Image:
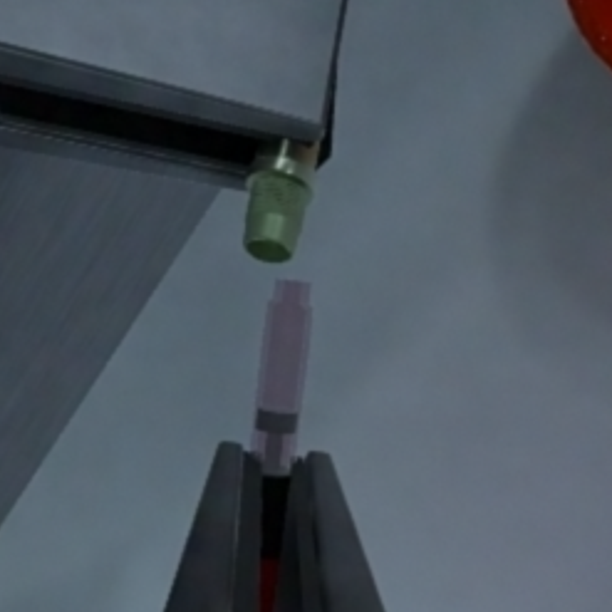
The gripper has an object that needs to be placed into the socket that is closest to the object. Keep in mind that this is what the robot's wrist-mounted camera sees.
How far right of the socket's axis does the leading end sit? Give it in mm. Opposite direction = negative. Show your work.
Leading end at [293, 280], socket at [268, 251]
Gap along the axis ≈ 5.6 mm
Pushed straight in, it lands at [300, 245]
Its miss has a component of 30.4 px right
Scale that way ≈ 6.49 px/mm
Offset = 30.4 / 6.49 = 4.7 mm
So: 4.7
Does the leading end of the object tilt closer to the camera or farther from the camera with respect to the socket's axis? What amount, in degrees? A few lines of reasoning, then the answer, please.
If it were straight, the object would be seen about 66° from end-on
It's seen about 91° from end-on
Its tail end leans 91 - 66 = 25° farther from the camera, so its leading end points closer to the camera
So: closer, 25 degrees
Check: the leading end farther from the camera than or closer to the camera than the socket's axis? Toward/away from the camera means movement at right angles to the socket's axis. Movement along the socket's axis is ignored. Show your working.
Leading end at [293, 280], socket at [268, 251]
Gap along the axis ≈ 5.6 mm
Pushed straight in, it lands at [300, 245]
Its miss has a component of 12.4 px closer to the camera
Scale that way ≈ 2.96 px/mm
Offset = 12.4 / 2.96 = 4.2 mm
So: closer
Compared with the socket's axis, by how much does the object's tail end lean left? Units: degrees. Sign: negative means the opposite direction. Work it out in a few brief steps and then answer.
Leading end at [293, 280]
30 mm back along its center line: [270, 471]
If it were straight, that would be at [257, 472]
The difference has a component of 15.7 px right
At about 6.49 px/mm, that's 15.7 / 6.49 = 2.4 mm
Its tail end leans asin(2.4 / 30) = 5° that way, so its leading end points left
So: -5
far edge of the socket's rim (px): [266, 261]
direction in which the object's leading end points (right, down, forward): [0.12, -0.95, -0.29]
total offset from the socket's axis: 6.3 mm
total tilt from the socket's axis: 25 degrees
